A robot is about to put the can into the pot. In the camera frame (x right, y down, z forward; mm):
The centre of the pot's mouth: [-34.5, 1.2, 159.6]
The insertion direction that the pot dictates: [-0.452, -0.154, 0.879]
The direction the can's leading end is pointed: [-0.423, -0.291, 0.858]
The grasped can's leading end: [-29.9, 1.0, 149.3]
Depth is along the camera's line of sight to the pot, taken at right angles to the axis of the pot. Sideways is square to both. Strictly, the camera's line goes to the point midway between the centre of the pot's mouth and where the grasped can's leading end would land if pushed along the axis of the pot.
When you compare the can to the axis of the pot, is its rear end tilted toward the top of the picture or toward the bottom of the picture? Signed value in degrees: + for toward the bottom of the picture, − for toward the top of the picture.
7
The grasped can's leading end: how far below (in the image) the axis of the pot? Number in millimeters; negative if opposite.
-1.5
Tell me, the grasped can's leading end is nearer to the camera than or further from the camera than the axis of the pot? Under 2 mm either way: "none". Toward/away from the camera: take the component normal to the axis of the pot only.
none
